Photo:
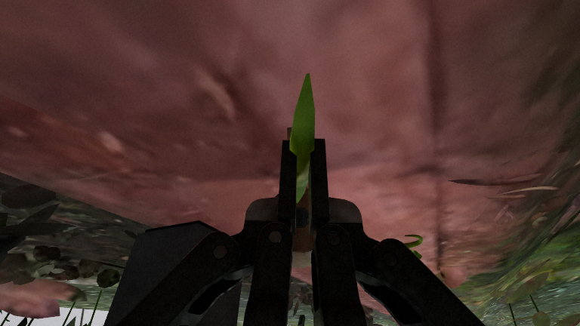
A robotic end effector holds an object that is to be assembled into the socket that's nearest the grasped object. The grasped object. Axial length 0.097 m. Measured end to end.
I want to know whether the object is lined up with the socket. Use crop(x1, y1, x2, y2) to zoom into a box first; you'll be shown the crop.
crop(250, 150, 350, 250)
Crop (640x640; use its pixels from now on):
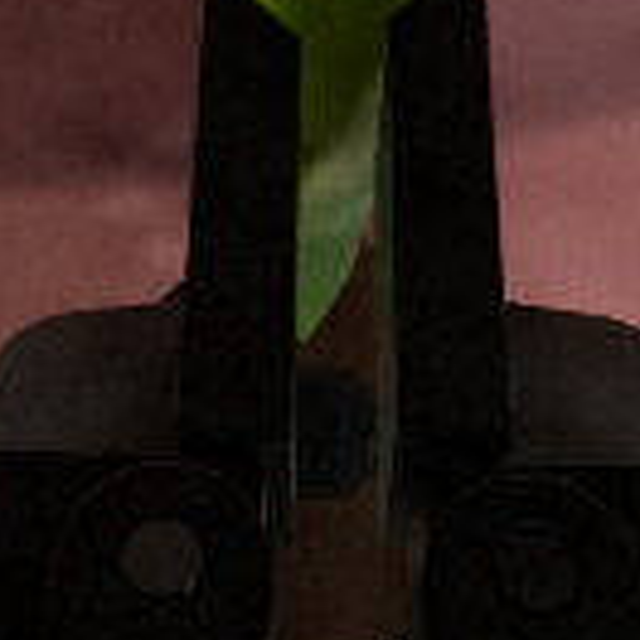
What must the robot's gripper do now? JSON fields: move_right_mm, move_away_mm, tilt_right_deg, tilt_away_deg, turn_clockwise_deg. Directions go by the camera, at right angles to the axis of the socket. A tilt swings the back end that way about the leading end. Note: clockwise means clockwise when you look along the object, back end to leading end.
{"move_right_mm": 1.7, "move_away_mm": -8.1, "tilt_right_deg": -1, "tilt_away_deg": 2, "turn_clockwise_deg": 0}
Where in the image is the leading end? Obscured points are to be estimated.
[303, 336]
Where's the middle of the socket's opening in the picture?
[316, 430]
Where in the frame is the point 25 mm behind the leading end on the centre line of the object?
[312, 217]
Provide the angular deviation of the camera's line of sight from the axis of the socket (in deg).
22°
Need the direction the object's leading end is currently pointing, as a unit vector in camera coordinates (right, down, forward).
[-0.01, 0.54, 0.84]
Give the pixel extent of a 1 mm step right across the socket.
10.2
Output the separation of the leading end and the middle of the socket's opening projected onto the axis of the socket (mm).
4 mm
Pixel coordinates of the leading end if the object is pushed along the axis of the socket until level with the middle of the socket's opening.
[302, 353]
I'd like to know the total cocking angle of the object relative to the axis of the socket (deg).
2°
